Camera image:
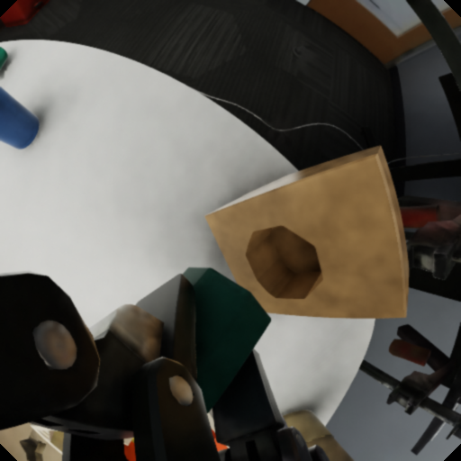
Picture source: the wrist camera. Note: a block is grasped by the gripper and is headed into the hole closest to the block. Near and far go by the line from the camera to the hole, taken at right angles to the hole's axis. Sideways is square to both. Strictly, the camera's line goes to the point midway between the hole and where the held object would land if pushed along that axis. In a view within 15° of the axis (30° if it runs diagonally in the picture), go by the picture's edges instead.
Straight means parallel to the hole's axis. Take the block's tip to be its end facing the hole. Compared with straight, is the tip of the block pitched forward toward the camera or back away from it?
The tip is pitched forward toward the camera.
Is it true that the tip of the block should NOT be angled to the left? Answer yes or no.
yes
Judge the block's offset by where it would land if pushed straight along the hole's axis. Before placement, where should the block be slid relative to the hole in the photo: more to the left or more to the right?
It should be slid more to the right.
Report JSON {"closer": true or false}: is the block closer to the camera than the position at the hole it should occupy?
{"closer": false}
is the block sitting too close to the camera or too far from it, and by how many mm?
too far from the camera, 4.3 mm
